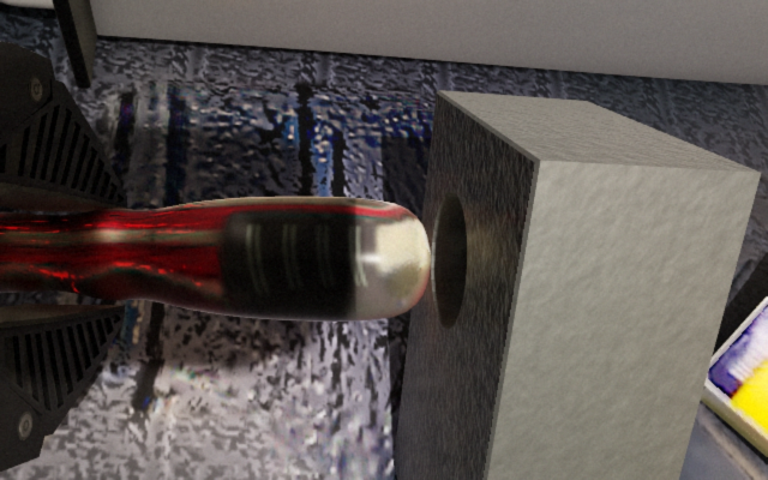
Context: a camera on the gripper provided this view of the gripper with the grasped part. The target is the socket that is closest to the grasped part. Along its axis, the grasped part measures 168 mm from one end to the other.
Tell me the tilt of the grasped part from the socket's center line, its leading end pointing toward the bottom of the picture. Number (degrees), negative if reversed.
-1

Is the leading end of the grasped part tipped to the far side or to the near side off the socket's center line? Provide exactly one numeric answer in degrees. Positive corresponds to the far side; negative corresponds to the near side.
-13

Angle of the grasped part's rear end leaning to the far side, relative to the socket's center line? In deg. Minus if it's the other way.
+13

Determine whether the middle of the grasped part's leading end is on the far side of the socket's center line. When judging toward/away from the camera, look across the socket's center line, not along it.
yes

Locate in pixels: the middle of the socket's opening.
[447, 259]

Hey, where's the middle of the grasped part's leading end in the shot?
[430, 261]

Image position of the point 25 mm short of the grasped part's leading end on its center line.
[333, 259]

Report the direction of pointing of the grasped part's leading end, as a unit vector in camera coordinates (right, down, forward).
[1.00, 0.02, -0.04]

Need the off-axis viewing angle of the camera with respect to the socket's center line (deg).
75

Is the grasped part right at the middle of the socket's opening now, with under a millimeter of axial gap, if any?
yes

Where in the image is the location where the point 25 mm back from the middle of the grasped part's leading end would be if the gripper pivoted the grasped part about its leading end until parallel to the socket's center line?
[333, 258]

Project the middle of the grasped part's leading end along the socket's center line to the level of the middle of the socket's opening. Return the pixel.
[433, 261]
